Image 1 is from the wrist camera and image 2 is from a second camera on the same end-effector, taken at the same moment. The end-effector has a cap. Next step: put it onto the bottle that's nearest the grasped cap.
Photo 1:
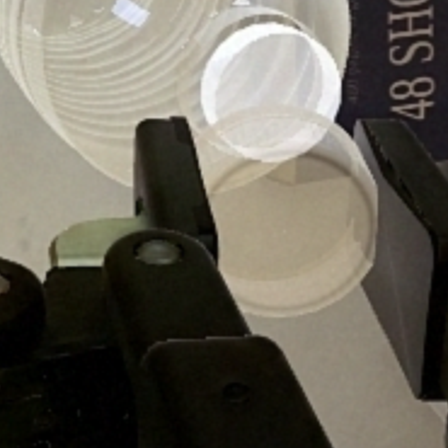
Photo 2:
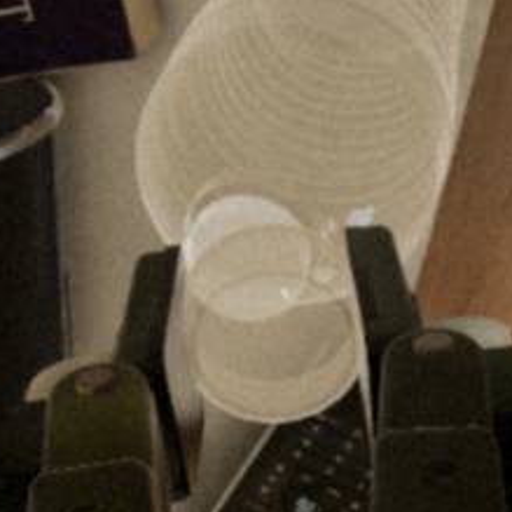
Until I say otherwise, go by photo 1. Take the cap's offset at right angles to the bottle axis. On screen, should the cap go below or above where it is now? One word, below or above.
above

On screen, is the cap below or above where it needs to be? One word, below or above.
below

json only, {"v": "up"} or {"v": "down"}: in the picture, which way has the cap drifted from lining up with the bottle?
{"v": "down"}

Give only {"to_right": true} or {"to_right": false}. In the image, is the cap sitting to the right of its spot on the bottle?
{"to_right": false}

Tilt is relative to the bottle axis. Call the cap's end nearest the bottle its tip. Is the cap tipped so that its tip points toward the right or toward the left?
Its tip points toward the right.

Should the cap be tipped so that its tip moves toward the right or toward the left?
Its tip should move toward the left.

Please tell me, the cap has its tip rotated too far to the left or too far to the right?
Too far to the right.

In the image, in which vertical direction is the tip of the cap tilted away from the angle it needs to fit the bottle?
Up

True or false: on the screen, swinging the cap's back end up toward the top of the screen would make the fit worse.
False

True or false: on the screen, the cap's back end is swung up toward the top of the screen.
False
